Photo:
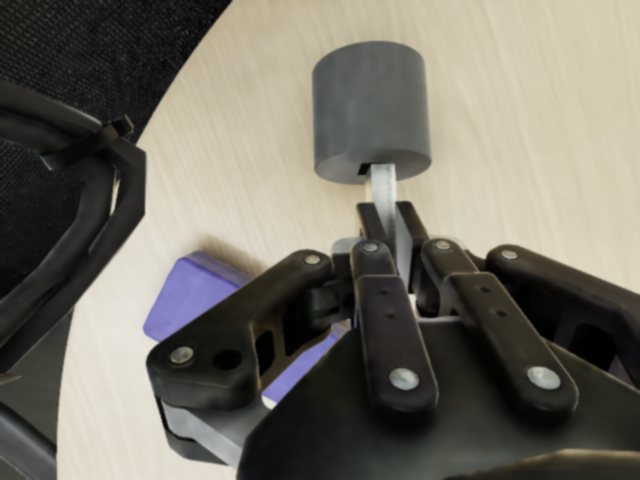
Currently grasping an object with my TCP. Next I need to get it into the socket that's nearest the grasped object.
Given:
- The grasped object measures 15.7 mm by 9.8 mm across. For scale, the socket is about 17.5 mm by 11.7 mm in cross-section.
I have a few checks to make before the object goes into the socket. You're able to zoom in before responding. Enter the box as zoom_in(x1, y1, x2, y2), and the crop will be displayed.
zoom_in(330, 120, 440, 230)
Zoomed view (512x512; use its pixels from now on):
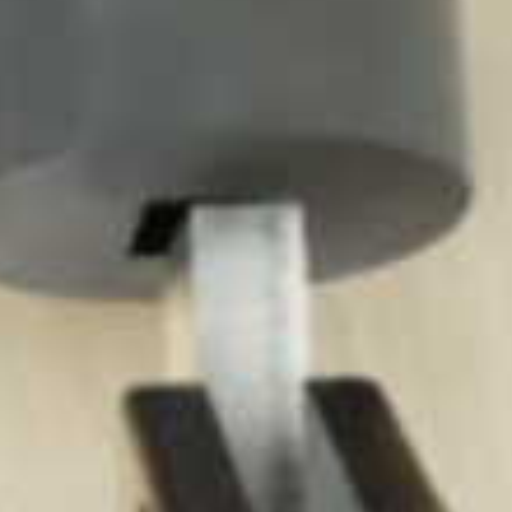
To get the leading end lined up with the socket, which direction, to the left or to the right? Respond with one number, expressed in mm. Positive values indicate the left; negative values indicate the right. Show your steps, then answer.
Leading end at (229, 228), socket at (196, 228)
Gap along the axis ≈ 2.7 mm
Pushed straight in, it lands at (227, 200)
Its miss has a component of 32.3 px to the right
Scale that way ≈ 10.74 px/mm
Offset = 32.3 / 10.74 = 3.0 mm
So: 3.0
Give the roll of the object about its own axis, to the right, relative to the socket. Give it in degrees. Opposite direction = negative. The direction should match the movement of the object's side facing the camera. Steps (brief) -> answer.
Across its leading end, its midline runs from (176, 228) to (281, 228)
Matched to the socket, that would run from (175, 229) to (282, 227)
So it's rolled about 1° to the right
So: 1
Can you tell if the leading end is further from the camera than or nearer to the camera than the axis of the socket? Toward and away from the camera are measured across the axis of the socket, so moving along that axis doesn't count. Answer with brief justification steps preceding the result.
Leading end at (229, 228), socket at (196, 228)
Gap along the axis ≈ 2.7 mm
Pushed straight in, it lands at (227, 200)
Its miss has a component of 26.4 px nearer to the camera
Scale that way ≈ 3.33 px/mm
Offset = 26.4 / 3.33 = 7.9 mm
So: nearer
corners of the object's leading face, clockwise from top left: (190, 200), (301, 199), (263, 254), (162, 255)
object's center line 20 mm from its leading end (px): (239, 442)
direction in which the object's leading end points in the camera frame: [-0.02, -0.99, 0.15]
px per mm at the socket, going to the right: 10.5
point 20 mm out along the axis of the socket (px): (206, 432)
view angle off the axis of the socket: 72°
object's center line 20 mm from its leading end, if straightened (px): (240, 442)
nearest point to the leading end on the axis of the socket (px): (198, 256)
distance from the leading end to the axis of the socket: 8.5 mm
